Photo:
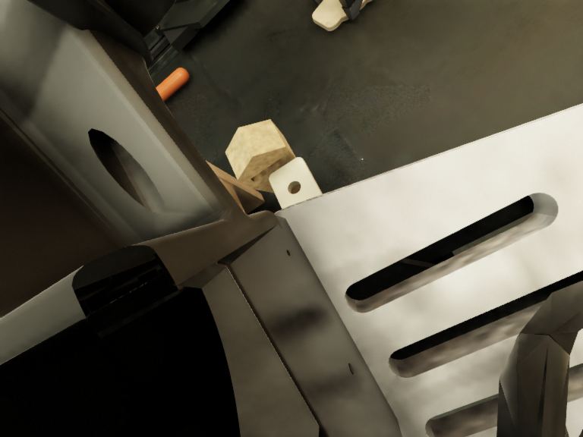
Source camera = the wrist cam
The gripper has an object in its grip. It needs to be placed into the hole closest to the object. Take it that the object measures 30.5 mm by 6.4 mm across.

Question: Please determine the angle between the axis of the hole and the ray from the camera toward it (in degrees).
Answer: 58°

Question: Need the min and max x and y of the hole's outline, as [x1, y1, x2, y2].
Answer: [250, 156, 287, 182]

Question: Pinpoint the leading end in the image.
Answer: [284, 166]

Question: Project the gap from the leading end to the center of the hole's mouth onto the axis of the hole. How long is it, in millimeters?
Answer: 4.7 mm

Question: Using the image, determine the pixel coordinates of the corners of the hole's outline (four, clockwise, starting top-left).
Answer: [250, 179], [283, 156], [287, 160], [254, 182]

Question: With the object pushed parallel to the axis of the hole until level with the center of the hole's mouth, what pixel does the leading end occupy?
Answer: [282, 162]

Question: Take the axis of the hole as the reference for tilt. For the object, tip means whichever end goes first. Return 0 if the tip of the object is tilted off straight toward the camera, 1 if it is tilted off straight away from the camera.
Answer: 1

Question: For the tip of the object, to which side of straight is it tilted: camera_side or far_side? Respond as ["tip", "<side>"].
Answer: ["tip", "far_side"]

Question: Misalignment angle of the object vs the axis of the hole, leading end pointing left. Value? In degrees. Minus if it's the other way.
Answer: -2

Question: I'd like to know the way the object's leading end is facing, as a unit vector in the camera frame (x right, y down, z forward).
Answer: [-0.38, -0.83, 0.42]

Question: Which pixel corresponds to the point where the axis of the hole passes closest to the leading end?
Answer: [271, 174]

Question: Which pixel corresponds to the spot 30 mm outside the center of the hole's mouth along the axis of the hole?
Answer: [284, 201]

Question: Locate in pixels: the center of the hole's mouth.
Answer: [268, 169]

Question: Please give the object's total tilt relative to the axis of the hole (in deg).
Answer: 5°
